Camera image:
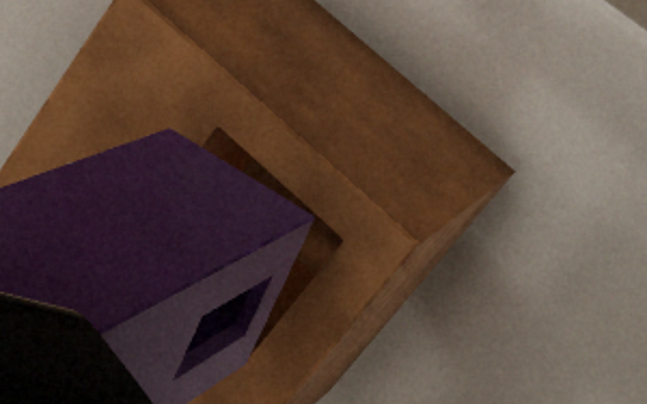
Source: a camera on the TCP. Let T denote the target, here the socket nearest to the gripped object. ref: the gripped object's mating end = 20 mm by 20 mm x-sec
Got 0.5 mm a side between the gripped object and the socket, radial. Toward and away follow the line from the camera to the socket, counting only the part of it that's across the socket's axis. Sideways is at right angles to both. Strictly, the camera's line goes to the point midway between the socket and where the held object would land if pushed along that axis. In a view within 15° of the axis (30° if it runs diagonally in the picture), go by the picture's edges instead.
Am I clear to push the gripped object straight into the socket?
Not yet. Twist the gripped object 12° clockwise, as seen from its rear end. Move the gripped object 1.2 mm down in the image and 7.3 mm farther from the camera. Then push it straight in.
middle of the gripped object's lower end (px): [214, 241]
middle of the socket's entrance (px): [233, 241]
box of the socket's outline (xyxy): [130, 125, 344, 357]
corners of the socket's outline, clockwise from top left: [217, 125], [344, 240], [249, 357], [130, 243]
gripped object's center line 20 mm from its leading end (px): [128, 284]
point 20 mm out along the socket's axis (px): [159, 285]
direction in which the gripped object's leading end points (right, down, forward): [0.51, -0.11, 0.85]
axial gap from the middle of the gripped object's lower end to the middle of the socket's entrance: 16.8 mm
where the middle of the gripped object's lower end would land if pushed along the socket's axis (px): [273, 207]
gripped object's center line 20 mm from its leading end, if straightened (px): [130, 289]
